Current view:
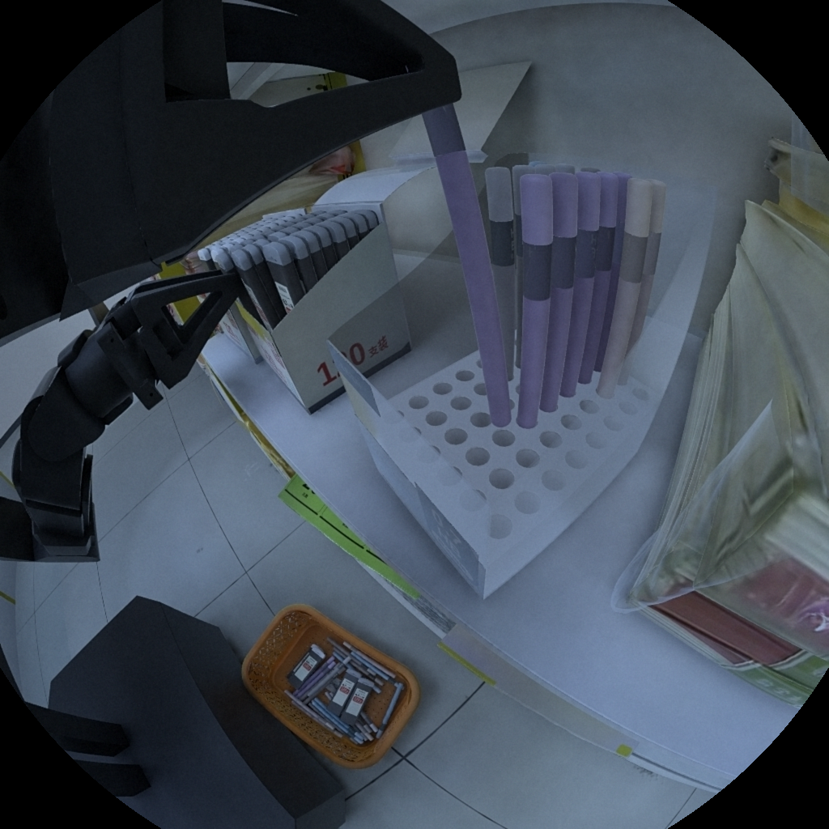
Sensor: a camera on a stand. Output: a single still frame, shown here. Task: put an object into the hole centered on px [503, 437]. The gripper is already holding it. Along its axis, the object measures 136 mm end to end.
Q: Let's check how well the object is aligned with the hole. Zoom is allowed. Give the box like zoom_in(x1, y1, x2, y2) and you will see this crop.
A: zoom_in(430, 350, 550, 470)
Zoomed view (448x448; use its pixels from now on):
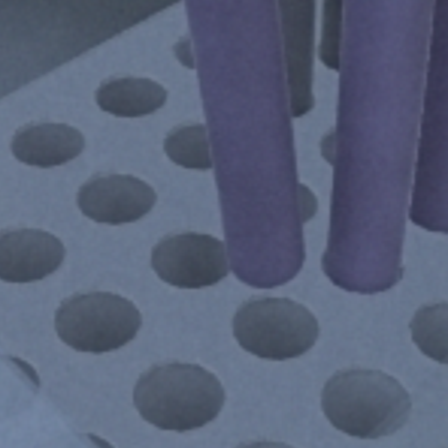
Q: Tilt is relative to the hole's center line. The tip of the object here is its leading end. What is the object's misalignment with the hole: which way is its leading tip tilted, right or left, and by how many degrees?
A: Right, 6 degrees
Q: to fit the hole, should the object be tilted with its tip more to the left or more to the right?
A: left
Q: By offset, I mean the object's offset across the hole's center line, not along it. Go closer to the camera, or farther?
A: Closer.
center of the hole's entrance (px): (276, 325)
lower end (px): (267, 265)
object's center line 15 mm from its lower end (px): (254, 159)
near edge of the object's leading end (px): (265, 294)
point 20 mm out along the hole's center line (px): (282, 190)
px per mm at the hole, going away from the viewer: 7.1
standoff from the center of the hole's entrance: 3 mm
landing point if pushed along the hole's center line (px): (266, 286)
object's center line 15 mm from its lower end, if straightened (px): (270, 163)
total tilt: 7°
